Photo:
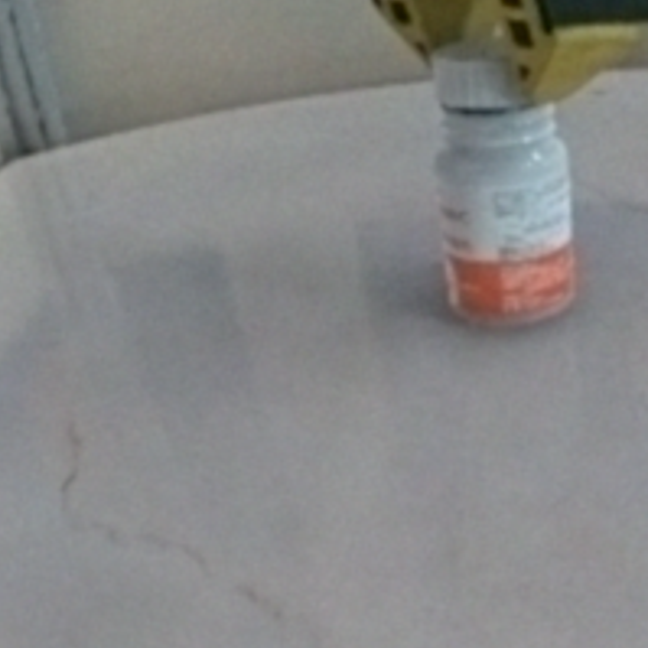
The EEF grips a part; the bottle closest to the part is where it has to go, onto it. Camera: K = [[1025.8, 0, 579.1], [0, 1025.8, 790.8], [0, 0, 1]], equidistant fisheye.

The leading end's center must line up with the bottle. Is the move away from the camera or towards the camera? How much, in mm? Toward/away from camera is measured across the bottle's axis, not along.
Unclear from this view: probably between 3.0 mm towards and 16.0 mm away. A closer look or another angle would help.
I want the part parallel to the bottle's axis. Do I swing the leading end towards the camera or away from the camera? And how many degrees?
0°
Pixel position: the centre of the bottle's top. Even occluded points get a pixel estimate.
(495, 97)
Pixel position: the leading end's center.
(502, 92)
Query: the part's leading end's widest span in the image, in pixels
135 px
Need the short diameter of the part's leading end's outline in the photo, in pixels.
30 px
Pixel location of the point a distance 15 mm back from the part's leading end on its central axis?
(499, 48)
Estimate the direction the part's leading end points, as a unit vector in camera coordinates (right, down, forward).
[0.01, 0.60, 0.80]
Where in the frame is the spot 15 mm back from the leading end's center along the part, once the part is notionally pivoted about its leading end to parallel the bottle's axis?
(498, 48)
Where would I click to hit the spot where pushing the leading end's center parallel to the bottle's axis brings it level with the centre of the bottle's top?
(502, 101)
